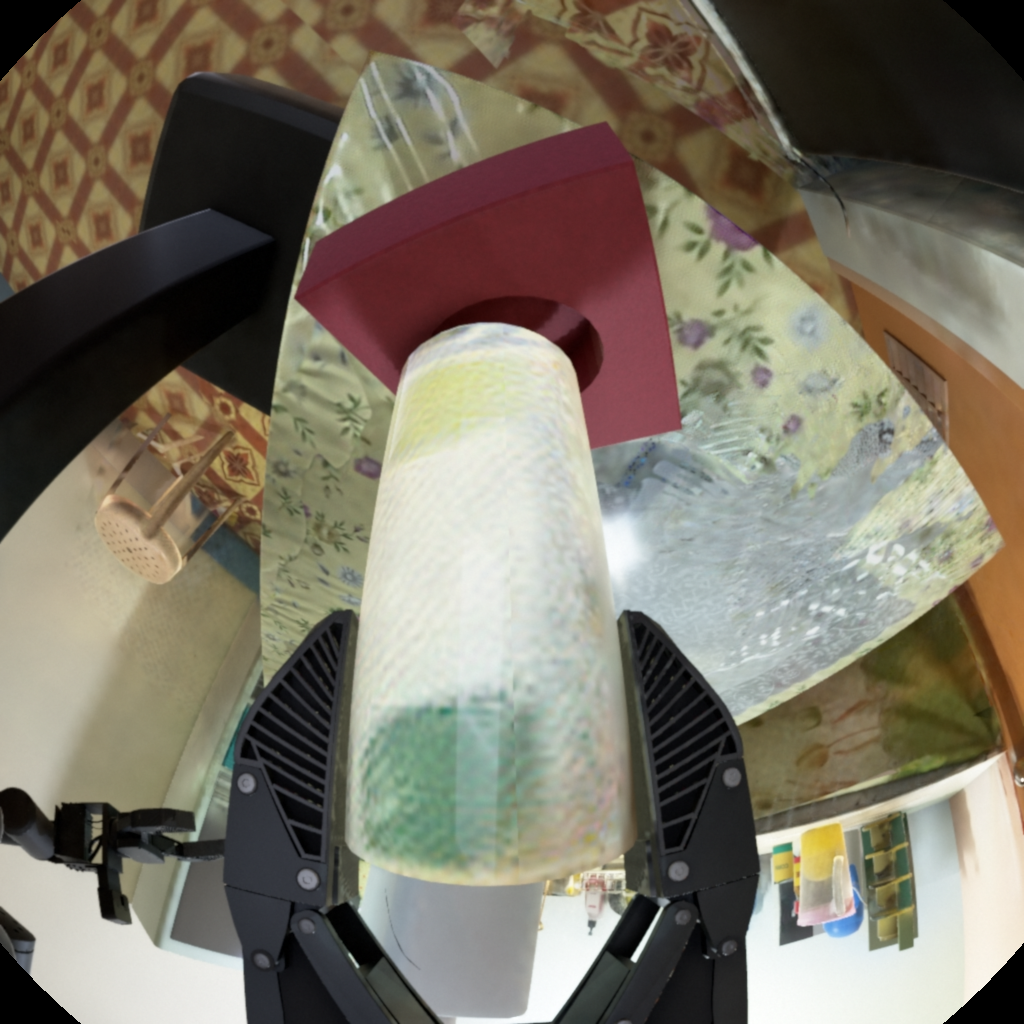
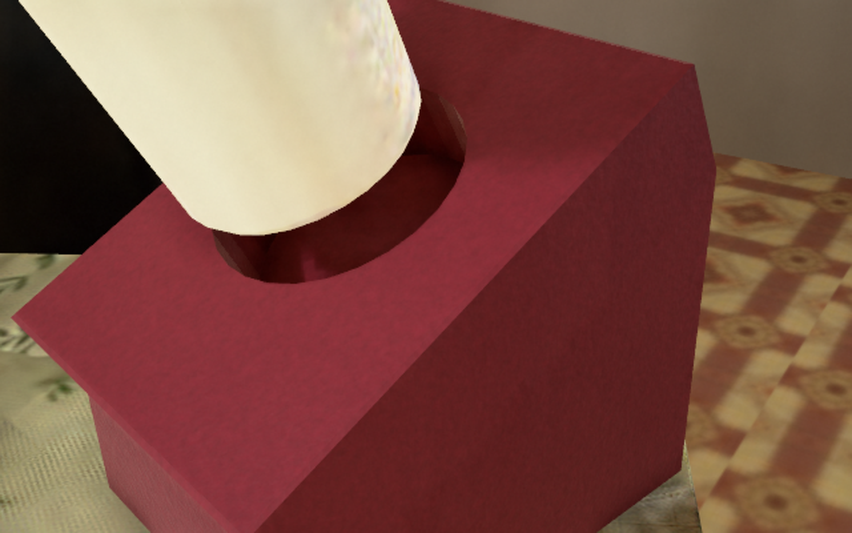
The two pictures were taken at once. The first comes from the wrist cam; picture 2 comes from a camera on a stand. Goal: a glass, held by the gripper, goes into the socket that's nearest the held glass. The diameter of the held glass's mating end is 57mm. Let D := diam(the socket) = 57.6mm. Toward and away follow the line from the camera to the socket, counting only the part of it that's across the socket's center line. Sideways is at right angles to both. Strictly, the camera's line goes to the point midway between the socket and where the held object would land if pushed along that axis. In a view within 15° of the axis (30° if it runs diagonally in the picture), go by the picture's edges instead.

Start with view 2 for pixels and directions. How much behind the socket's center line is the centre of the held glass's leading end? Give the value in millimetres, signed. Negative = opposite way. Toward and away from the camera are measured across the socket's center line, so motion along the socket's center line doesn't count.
+8.4
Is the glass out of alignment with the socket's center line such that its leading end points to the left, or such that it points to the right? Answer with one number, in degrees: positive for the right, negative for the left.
-1.0
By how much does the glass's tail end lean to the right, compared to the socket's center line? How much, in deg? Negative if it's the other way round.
+1.0
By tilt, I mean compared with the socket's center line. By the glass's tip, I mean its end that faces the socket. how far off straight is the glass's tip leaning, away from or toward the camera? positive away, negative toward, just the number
-1.9°
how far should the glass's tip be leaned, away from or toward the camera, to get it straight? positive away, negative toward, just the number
+1.9°
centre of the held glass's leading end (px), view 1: (488, 381)
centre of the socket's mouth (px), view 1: (514, 364)
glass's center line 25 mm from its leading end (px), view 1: (487, 447)
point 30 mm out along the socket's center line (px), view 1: (519, 442)
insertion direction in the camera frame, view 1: [-0.05, -0.92, 0.39]
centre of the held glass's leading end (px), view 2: (303, 147)
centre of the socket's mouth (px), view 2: (335, 176)
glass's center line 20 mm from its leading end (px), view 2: (260, 72)
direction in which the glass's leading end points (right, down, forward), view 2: [0.35, 0.67, 0.66]
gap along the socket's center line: 4.6 mm
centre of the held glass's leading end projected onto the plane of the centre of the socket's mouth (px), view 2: (312, 163)
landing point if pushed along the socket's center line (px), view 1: (488, 371)
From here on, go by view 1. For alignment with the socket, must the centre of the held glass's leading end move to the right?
yes
